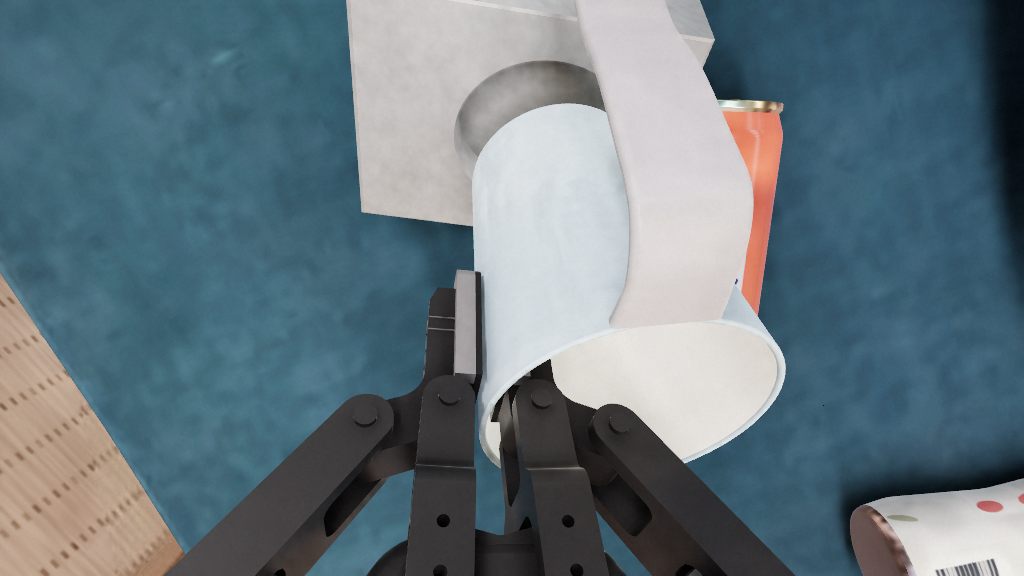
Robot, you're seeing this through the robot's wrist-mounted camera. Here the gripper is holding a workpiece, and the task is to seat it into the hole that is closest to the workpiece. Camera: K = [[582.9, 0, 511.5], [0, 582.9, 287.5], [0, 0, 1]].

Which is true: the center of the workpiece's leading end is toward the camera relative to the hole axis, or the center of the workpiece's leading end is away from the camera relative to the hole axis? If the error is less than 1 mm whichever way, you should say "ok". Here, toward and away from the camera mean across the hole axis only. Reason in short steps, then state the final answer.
Leading end at (554, 176), hole at (542, 143)
Gap along the axis ≈ 7.6 mm
Pushed straight in, it lands at (554, 163)
Its miss has a component of 20.4 px away from the camera
Scale that way ≈ 2.15 px/mm
Offset = 20.4 / 2.15 = 9.5 mm
Final answer: Away
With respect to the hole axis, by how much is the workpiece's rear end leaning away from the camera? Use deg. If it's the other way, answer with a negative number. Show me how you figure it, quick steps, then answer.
Leading end at (554, 176)
50 mm back along its center line: (584, 270)
If it were straight, that would be at (556, 276)
The difference has a component of 3.5 px toward the camera
At about 2.05 px/mm, that's 3.5 / 2.05 = 1.7 mm
Its rear end leans asin(1.7 / 50) = 2° that way, so its leading end points away from the camera
Final answer: -2
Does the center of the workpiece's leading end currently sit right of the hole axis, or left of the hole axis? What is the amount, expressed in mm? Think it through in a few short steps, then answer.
Leading end at (554, 176), hole at (542, 143)
Gap along the axis ≈ 7.6 mm
Pushed straight in, it lands at (554, 163)
Its miss has a component of 11.5 px right
Scale that way ≈ 2.64 px/mm
Offset = 11.5 / 2.64 = 4.4 mm
Final answer: Right, 4.4 mm
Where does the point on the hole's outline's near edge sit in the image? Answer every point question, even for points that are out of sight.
(540, 60)
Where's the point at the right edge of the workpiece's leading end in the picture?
(634, 165)
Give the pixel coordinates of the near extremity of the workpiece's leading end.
(553, 102)
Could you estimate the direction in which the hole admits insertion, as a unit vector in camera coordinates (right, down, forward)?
[0.03, -0.77, 0.64]
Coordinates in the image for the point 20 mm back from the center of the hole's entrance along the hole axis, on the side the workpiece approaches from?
(542, 178)
